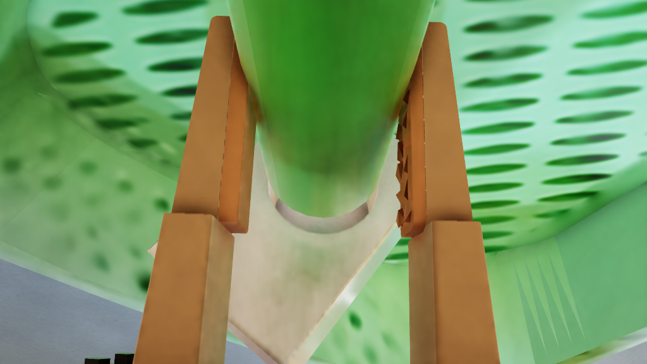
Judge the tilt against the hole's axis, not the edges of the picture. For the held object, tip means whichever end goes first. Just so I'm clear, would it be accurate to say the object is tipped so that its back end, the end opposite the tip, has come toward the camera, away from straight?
Yes

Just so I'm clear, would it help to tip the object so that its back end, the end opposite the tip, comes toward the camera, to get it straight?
No

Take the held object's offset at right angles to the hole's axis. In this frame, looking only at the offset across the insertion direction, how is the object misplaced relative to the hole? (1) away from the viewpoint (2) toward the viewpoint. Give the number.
2

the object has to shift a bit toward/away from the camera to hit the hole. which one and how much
away, 3.7 mm
